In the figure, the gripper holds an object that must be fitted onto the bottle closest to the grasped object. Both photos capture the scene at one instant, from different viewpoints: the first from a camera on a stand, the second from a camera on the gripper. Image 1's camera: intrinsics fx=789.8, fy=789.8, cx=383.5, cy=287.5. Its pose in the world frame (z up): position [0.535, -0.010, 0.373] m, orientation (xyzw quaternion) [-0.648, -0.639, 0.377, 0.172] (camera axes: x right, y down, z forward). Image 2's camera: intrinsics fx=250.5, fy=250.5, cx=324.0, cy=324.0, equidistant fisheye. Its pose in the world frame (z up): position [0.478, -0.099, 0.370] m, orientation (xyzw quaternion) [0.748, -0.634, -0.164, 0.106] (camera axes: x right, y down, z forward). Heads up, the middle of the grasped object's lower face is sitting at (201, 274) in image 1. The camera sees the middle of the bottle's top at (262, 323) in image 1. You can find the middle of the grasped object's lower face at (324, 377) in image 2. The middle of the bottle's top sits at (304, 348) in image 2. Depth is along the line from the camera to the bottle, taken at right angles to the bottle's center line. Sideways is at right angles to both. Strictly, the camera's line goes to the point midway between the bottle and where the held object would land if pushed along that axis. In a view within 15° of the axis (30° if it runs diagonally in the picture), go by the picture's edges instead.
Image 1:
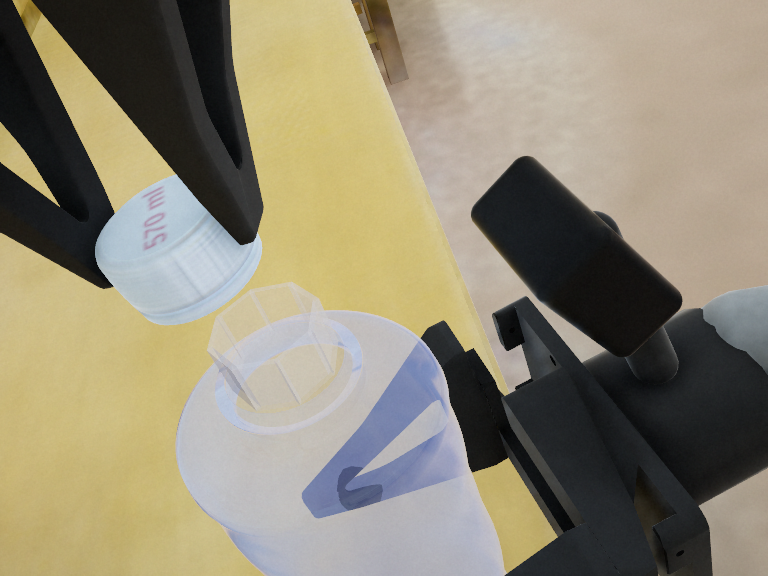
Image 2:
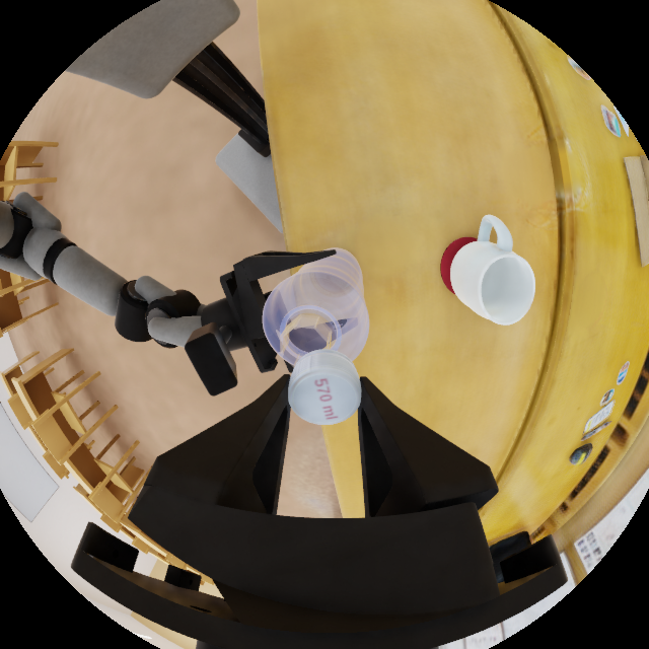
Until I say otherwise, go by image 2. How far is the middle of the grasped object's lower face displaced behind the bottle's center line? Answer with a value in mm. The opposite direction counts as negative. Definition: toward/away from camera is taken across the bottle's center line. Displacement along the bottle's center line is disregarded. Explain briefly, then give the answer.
Image 2: leading end at (324, 377), bottle at (304, 348)
Image 1: leading end at (201, 274), bottle at (262, 323)
Let g be the gap along the axis, d the offset away from image 2's camera, and s the offset to the right in image 2
s ≈ 14.2 mm
In image 2 it looks 9.4 mm out along the axis: 0.49 g + 0.87 d - 0.1 s = 9.4
In image 1 it looks 16.9 mm out along the axis: 0.77 g + 0.5 d + 0.4 s = 16.9
Solving: g = 10.2 mm, d = 6.7 mm
Final answer: 6.7

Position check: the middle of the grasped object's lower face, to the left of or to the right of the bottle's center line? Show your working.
Leading end at (324, 377), bottle at (304, 348)
Gap along the axis ≈ 10.2 mm
Pushed straight on, it lands at (327, 366)
Its miss has a component of 27.0 px to the right
Scale that way ≈ 1.9 px/mm
Offset = 27.0 / 1.9 = 14.2 mm
Final answer: right

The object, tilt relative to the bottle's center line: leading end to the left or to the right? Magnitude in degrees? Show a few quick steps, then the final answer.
Leading end at (324, 377)
10 mm back along its center line: (324, 388)
If it were straight, that would be at (322, 388)
The difference has a component of 2.2 px to the right
At about 2.15 px/mm, that's 2.2 / 2.15 = 1.0 mm
Its back end leans asin(1.0 / 10) = 6° that way, so its leading end points to the left
Final answer: 6° left
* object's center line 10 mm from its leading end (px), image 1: (178, 243)
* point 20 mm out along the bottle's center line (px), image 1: (227, 260)
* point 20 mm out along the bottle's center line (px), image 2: (296, 368)
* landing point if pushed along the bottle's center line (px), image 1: (219, 304)

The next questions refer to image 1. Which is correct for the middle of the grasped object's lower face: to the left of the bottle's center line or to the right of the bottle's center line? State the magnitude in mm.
6.5 mm left

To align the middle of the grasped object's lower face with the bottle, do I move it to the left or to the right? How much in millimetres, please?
6.5 mm right
